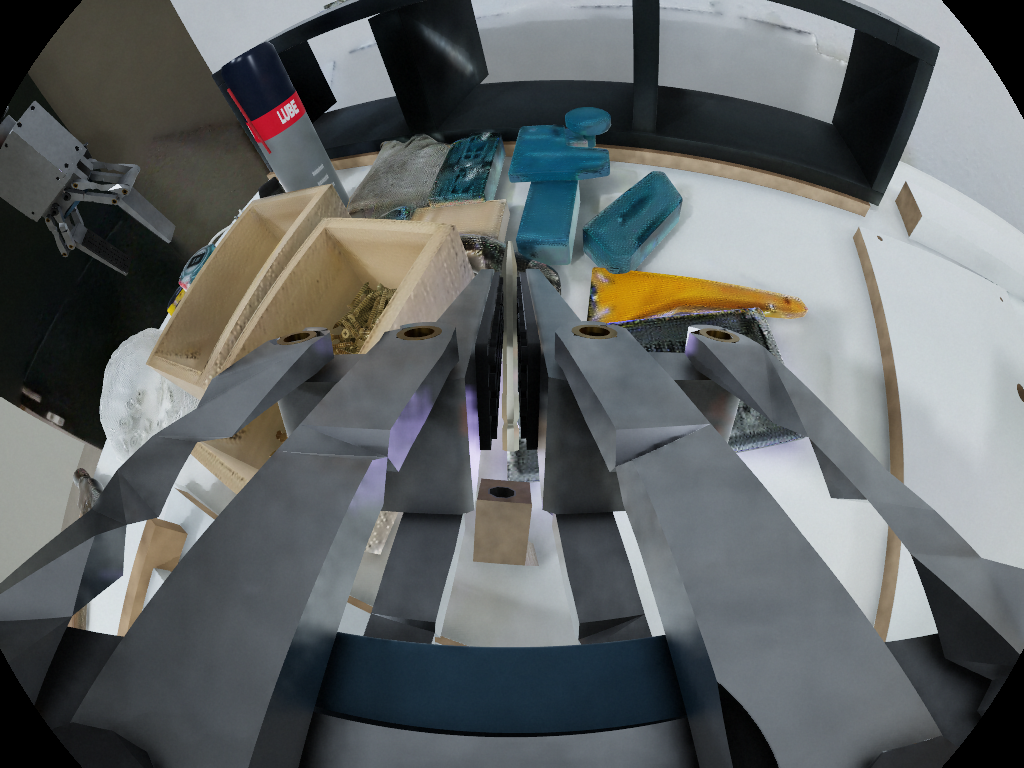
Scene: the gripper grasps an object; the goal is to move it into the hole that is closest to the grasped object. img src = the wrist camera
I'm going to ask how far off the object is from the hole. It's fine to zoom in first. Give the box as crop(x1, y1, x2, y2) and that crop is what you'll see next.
crop(430, 370, 610, 550)
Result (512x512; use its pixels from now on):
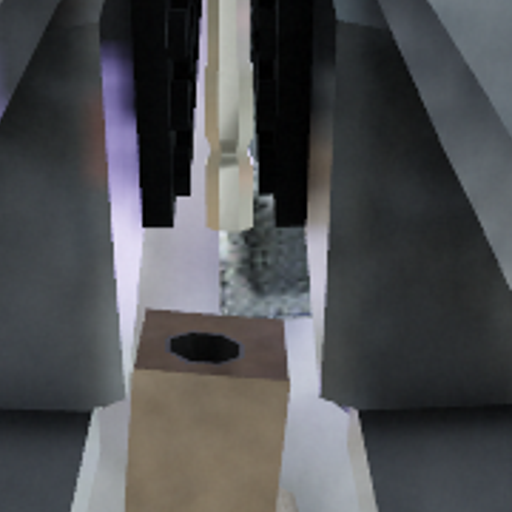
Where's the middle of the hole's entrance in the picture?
(204, 347)
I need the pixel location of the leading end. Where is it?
(229, 224)
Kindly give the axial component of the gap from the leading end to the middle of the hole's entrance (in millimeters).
18.2
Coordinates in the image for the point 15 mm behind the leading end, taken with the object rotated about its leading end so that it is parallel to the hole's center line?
(239, 109)
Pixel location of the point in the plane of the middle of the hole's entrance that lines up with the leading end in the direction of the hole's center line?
(218, 353)
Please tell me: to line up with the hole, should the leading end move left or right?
Left
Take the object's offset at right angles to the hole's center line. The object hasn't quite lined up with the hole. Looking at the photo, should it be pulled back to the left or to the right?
It should be pulled back to the left.
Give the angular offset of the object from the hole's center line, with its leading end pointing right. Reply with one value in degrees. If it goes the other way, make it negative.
5
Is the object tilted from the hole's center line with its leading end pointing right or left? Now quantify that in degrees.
5 deg right
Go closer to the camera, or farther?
Farther.
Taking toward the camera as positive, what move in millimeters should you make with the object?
-1.6 mm
